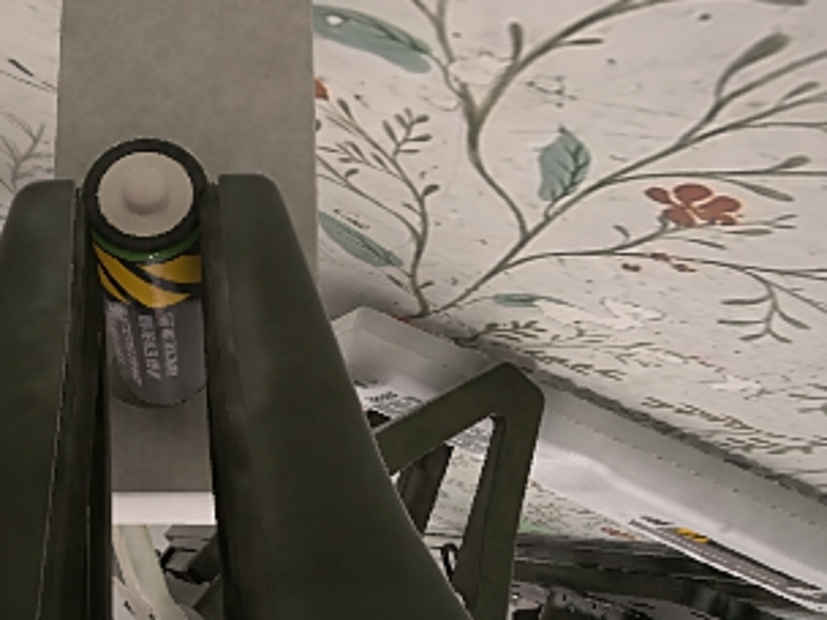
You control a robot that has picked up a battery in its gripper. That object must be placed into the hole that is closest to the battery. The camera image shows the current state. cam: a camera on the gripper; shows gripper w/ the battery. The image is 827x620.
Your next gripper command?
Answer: Tilt the battery's tail end 5.8 deg down in the image, pivoting on its leading end. Shift the battery 2.7 mm up in the image. Then push it straight in.

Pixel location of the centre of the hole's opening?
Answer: (154, 340)

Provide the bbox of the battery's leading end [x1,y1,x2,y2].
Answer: [119, 318, 211, 406]

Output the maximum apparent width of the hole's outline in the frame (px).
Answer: 138

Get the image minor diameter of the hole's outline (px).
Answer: 133

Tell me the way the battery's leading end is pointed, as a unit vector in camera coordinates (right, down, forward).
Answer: [0.00, 0.39, 0.92]

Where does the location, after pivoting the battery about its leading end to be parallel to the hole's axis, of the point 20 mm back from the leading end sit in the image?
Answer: (157, 318)

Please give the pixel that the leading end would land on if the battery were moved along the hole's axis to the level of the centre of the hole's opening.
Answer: (165, 363)
